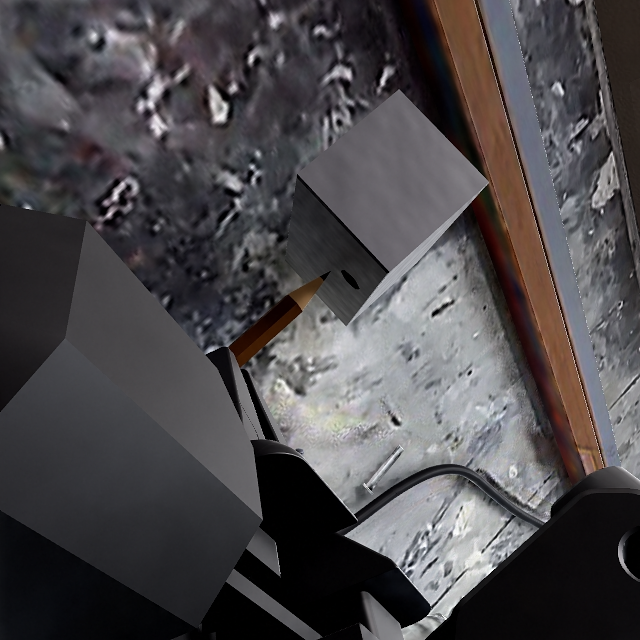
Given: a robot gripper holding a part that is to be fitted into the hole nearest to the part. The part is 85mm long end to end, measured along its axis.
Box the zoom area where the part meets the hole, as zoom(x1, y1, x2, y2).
zoom(220, 200, 380, 360)
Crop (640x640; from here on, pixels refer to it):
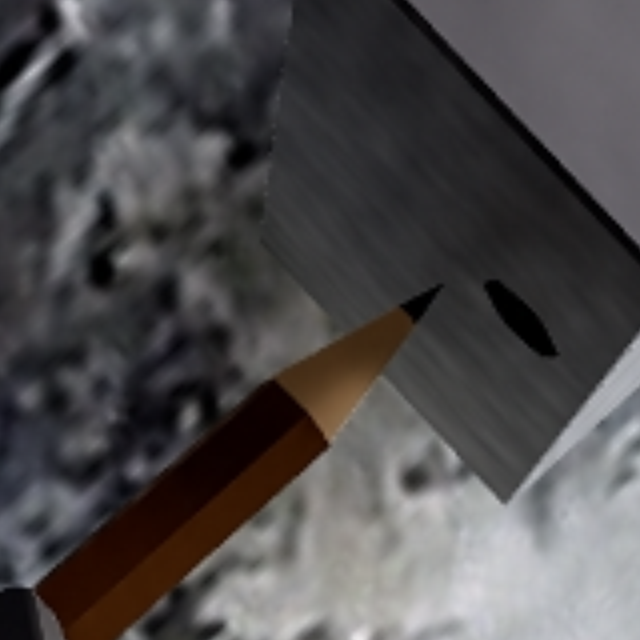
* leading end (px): [445, 282]
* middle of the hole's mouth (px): [520, 319]
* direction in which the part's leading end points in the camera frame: [0.73, -0.66, 0.19]
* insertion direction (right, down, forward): [0.73, -0.66, 0.19]
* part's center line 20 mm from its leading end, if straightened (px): [246, 456]
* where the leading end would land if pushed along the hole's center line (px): [461, 267]

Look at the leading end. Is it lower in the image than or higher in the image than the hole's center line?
higher

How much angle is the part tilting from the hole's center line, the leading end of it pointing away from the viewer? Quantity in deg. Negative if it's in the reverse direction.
-0.3
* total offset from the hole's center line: 6.4 mm
